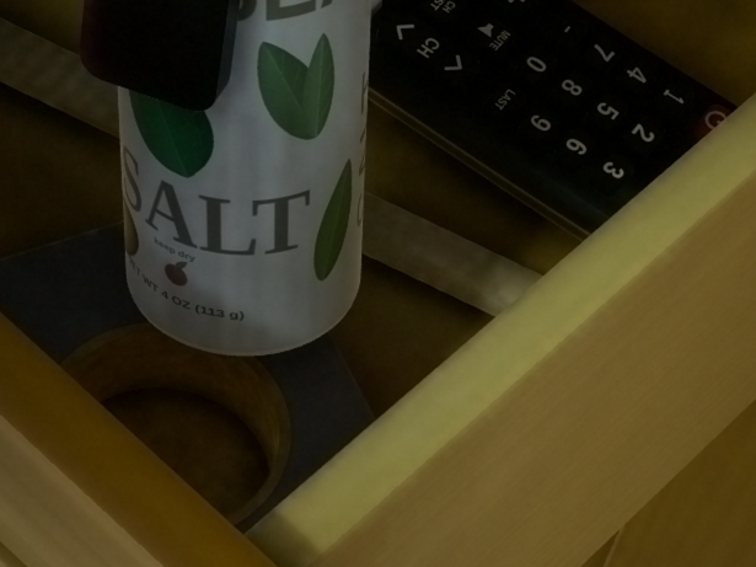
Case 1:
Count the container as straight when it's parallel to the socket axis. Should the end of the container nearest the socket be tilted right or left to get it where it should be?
left

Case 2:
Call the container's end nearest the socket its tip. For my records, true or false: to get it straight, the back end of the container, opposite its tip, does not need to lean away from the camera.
True

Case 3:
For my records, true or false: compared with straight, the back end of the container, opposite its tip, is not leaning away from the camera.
False

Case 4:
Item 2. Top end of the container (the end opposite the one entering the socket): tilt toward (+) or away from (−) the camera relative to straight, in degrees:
-14°

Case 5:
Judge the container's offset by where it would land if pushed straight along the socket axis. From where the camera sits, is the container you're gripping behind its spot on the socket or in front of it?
Behind

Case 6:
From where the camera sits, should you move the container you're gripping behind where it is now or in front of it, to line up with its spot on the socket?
In front

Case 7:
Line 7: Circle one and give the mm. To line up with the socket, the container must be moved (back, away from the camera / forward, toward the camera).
Forward, toward the camera, 18.1 mm

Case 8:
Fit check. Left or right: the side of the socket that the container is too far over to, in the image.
Right
